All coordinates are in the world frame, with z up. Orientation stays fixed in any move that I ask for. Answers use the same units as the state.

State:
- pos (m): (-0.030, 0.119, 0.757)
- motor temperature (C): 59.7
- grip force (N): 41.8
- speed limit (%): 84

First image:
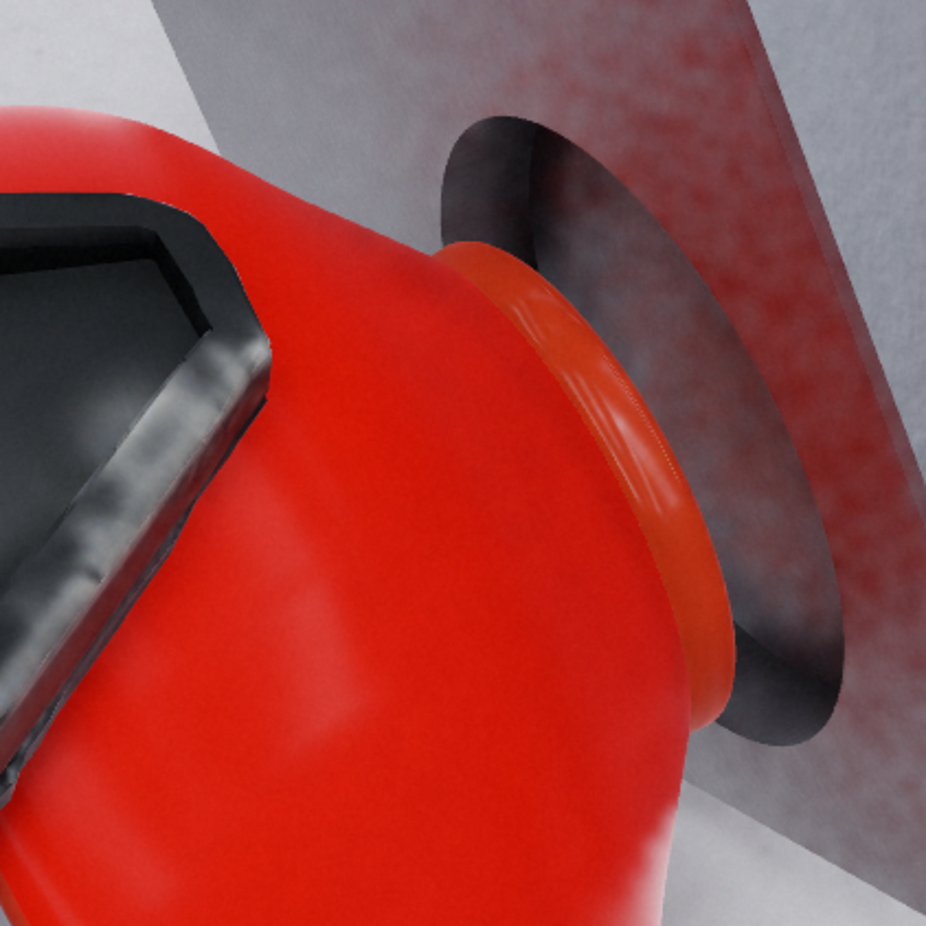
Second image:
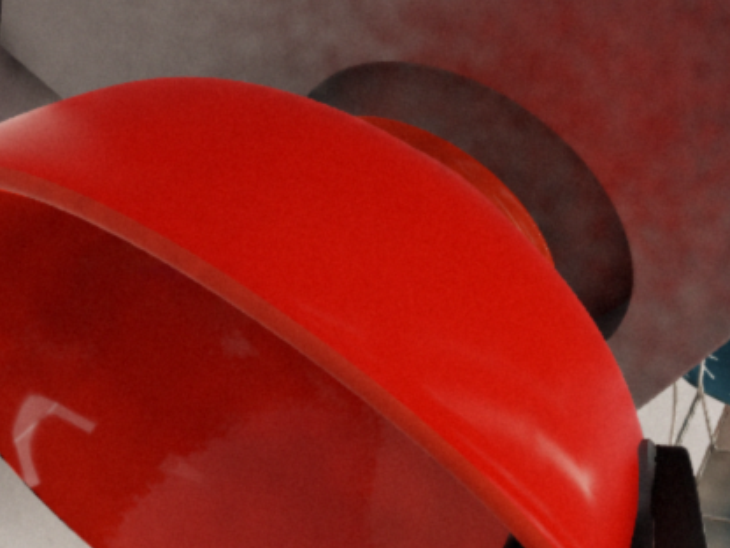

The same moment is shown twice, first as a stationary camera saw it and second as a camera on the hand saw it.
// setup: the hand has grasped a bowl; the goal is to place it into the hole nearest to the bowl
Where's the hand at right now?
(-0.030, 0.119, 0.757)

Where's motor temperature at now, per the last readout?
59.7 C
